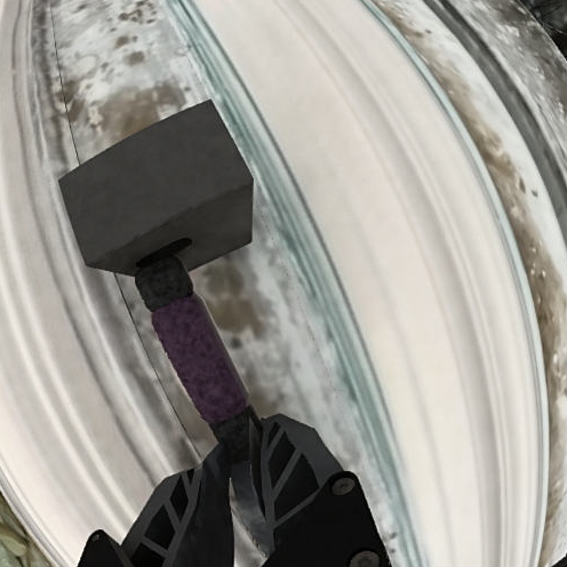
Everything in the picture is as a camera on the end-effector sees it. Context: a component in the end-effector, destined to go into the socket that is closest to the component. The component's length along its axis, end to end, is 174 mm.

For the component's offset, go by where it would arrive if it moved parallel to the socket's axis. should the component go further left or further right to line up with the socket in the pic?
further right
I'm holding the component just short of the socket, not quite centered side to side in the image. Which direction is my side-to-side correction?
Rightward.
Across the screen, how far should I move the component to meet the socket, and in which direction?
4.3 mm to the right
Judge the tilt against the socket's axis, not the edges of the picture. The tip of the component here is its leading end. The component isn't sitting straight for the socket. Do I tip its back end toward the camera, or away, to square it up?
Toward
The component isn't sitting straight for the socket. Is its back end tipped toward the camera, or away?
Away
